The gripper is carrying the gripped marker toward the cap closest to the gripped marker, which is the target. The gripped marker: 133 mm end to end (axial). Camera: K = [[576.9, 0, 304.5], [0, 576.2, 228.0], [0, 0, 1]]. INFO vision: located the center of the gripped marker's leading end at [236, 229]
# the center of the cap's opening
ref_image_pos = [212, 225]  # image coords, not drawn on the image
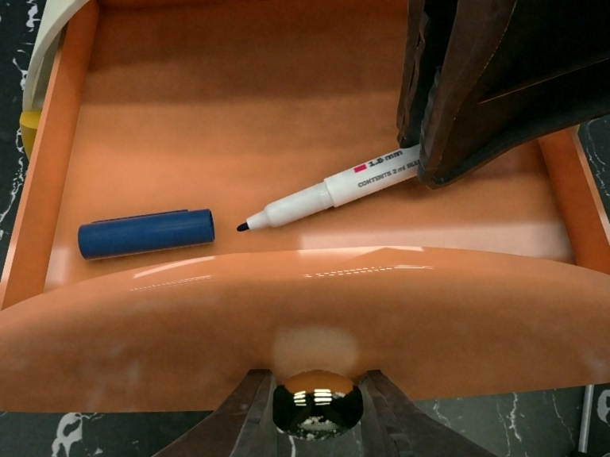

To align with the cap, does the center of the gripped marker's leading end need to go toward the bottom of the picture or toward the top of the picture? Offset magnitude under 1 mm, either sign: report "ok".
Up
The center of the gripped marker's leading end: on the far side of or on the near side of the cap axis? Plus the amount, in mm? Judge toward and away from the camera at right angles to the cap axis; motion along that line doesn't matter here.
Unclear from this view: somewhere between 5.0 mm to the near side and 7.0 mm to the far side. I'd look again from closer, or from another side.
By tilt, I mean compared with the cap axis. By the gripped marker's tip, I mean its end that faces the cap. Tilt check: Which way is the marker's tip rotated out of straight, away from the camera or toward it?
The tip is rotated 7° away from the camera.
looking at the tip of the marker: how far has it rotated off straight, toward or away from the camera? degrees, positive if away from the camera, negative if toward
+7°
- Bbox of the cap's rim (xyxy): [209, 210, 214, 240]
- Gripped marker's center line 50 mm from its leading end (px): [380, 173]
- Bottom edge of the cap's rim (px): [214, 240]
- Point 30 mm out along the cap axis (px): [305, 213]
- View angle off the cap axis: 84°
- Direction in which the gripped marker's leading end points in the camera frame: [-0.93, 0.36, 0.08]
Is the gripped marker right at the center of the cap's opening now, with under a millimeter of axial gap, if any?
No
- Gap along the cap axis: 7.3 mm
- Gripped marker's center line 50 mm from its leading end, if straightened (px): [386, 210]
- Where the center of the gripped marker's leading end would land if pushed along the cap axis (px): [214, 232]
